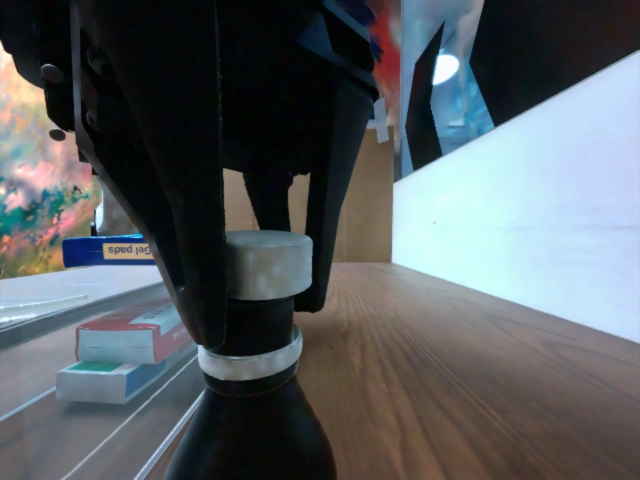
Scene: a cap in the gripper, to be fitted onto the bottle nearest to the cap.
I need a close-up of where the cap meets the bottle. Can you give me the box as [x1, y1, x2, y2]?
[140, 170, 350, 380]
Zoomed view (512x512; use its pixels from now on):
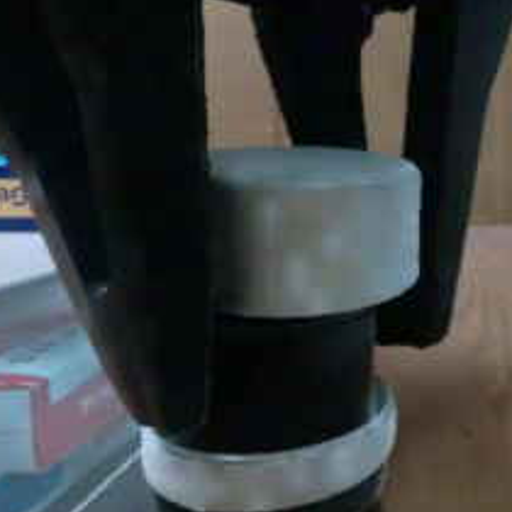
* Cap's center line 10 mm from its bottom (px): [297, 191]

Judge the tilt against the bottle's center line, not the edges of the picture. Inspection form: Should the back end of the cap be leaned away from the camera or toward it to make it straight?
The back end should be leaned 8° away from the camera.

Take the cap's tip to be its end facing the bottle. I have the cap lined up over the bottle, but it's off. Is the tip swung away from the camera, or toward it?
Away from the camera.
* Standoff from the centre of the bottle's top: 4.4 mm
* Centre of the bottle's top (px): [274, 304]
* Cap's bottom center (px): [297, 269]
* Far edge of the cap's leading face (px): [295, 236]
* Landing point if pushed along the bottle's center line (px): [297, 303]
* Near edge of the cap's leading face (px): [299, 317]
